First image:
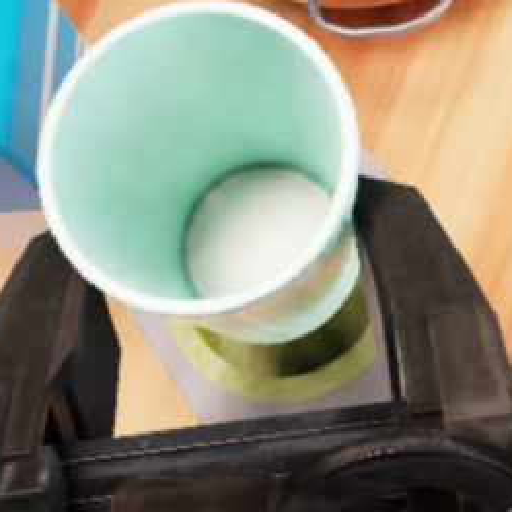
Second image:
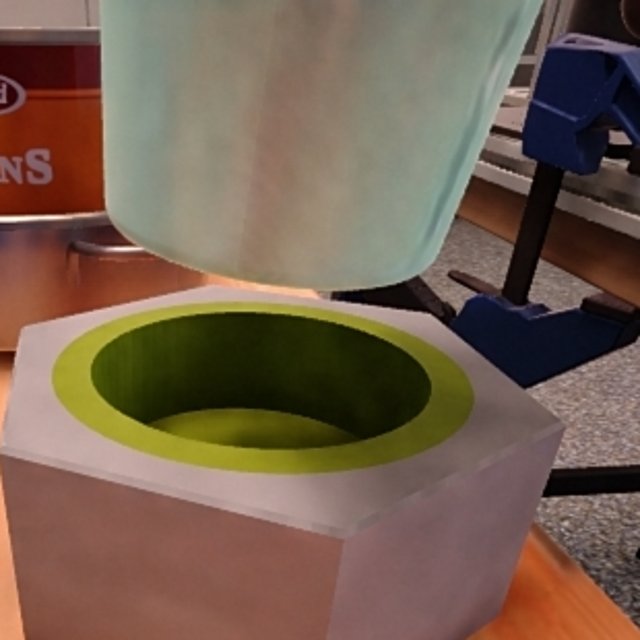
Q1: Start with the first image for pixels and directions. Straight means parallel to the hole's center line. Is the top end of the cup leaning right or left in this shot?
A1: Right.

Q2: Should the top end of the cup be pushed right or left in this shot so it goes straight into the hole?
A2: Left.

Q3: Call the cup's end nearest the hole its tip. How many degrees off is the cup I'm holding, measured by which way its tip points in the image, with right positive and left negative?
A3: -3°

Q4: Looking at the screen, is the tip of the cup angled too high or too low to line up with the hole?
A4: Too high

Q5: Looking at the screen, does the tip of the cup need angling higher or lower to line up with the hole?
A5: Lower

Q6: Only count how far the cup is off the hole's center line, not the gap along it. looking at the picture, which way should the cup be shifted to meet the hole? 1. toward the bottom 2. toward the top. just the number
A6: 1
